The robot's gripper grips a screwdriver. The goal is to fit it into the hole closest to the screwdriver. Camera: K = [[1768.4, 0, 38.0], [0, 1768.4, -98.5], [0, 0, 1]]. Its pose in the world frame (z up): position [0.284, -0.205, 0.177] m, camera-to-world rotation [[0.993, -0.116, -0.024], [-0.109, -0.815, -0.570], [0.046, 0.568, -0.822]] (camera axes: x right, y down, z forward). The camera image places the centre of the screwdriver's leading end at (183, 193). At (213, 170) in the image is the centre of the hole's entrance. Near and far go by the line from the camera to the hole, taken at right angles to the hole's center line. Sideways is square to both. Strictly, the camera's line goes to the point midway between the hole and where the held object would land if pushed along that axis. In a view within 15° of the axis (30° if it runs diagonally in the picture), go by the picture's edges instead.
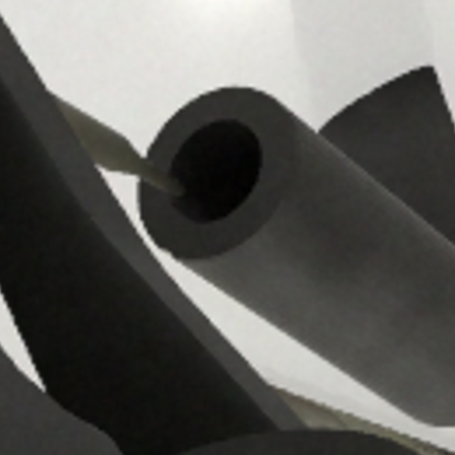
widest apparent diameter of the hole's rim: 113 px
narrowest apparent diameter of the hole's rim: 84 px
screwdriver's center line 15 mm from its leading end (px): (94, 141)
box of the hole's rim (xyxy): [167, 119, 261, 222]
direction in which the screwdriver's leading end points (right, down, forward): [0.59, 0.42, 0.69]
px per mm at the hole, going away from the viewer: 7.8
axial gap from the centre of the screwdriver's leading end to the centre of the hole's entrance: 0.18 cm
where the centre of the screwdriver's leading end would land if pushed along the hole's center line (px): (193, 200)

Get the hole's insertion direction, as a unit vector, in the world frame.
[0.53, -0.83, -0.20]

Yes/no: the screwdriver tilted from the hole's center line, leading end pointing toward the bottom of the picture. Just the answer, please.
no

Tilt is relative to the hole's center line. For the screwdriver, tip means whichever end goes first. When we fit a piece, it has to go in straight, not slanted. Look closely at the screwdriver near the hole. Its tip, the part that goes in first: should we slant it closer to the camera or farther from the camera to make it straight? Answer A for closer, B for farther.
A

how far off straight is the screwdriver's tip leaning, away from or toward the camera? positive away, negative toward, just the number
+5°

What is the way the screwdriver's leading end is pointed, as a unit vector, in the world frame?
[0.52, -0.80, -0.30]

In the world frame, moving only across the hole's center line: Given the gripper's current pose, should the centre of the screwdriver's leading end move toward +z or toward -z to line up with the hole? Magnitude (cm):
-z, 0.18 cm

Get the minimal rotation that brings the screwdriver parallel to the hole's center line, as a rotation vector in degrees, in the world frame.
[-5, -3, 0]

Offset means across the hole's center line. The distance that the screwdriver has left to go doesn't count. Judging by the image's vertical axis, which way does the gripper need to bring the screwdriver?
Up

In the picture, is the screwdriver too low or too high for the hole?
It's too low in the picture.
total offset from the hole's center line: 0.34 cm
